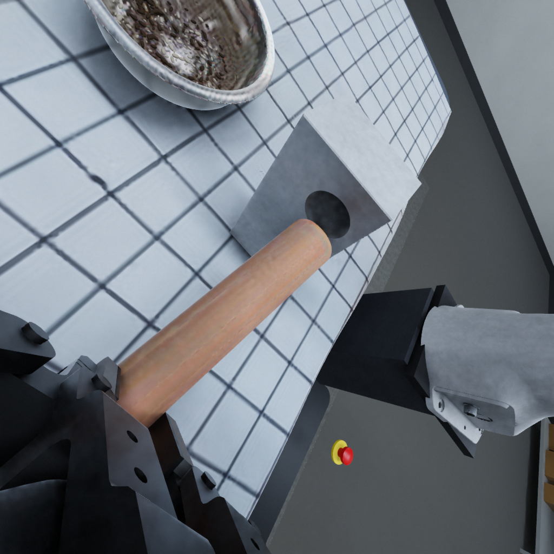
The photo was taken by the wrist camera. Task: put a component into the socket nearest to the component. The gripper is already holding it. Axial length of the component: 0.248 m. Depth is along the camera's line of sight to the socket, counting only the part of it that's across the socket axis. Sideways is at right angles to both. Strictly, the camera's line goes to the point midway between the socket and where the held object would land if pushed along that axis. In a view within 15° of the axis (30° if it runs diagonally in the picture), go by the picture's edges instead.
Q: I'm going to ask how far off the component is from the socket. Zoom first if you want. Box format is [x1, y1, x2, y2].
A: [130, 150, 350, 370]
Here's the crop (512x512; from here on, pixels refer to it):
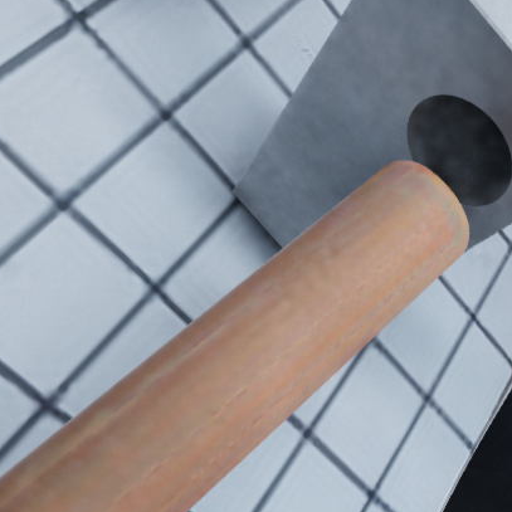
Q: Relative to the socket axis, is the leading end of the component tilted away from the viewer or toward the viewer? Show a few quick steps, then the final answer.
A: If it were straight, the component would be seen about 47° from end-on
It's seen about 58° from end-on
Its tail end leans 58 - 47 = 11° away from the viewer, so its leading end points toward the viewer
So: Toward
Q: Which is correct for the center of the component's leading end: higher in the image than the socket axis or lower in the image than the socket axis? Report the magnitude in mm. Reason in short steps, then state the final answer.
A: Leading end at [431, 203], socket at [457, 153]
Gap along the axis ≈ 15.3 mm
Pushed straight in, it lands at [464, 171]
Its miss has a component of 18.4 px toward the bottom of the picture
Scale that way ≈ 4.06 px/mm
Offset = 18.4 / 4.06 = 4.5 mm
So: 4.5 mm lower
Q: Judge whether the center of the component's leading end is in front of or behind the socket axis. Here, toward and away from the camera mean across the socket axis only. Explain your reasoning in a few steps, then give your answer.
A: Leading end at [431, 203], socket at [457, 153]
Gap along the axis ≈ 15.3 mm
Pushed straight in, it lands at [464, 171]
Its miss has a component of 7.6 px away from the viewer
Scale that way ≈ 3.12 px/mm
Offset = 7.6 / 3.12 = 2.4 mm
So: Behind
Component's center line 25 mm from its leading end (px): [356, 268]
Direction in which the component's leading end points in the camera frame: [0.71, -0.62, 0.34]
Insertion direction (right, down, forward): [0.61, -0.59, 0.52]
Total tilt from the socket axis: 12 degrees
